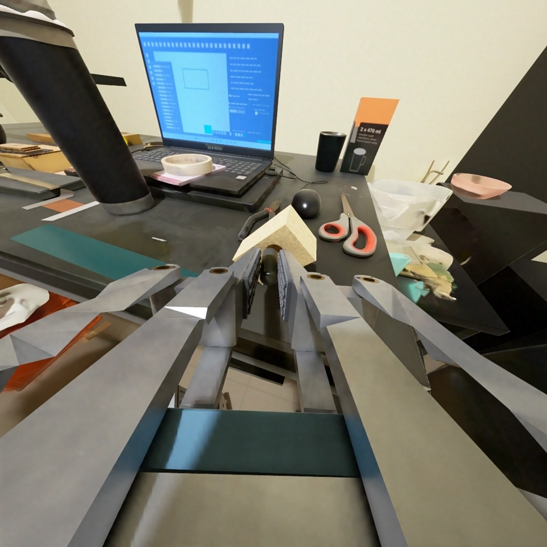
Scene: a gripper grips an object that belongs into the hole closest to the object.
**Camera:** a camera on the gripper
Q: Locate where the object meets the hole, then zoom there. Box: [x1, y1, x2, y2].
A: [220, 220, 320, 320]
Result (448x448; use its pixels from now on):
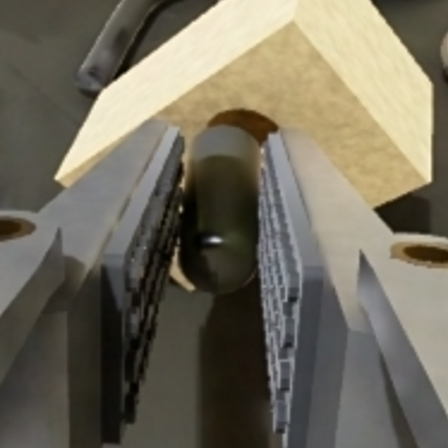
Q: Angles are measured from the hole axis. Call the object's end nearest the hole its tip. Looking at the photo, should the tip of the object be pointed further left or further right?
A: It should be pointed further right.
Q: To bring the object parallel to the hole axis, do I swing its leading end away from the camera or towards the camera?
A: Towards
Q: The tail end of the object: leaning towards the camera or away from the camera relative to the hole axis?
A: Towards
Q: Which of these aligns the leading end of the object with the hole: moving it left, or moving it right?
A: Right
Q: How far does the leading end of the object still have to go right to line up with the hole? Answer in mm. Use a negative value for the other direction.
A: 3
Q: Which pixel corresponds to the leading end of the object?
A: (224, 157)
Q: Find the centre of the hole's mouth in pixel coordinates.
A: (244, 144)
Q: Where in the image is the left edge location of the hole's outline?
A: (202, 131)
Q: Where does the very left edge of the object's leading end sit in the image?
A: (187, 149)
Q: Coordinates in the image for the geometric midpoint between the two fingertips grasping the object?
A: (221, 184)
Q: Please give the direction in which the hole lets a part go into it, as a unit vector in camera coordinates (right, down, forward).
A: [0.18, -0.71, 0.68]
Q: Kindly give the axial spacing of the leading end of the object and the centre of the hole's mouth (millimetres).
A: 6 mm
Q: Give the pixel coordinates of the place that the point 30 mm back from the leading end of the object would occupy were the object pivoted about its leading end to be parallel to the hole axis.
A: (191, 265)
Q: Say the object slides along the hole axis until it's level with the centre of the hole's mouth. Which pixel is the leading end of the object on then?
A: (229, 139)
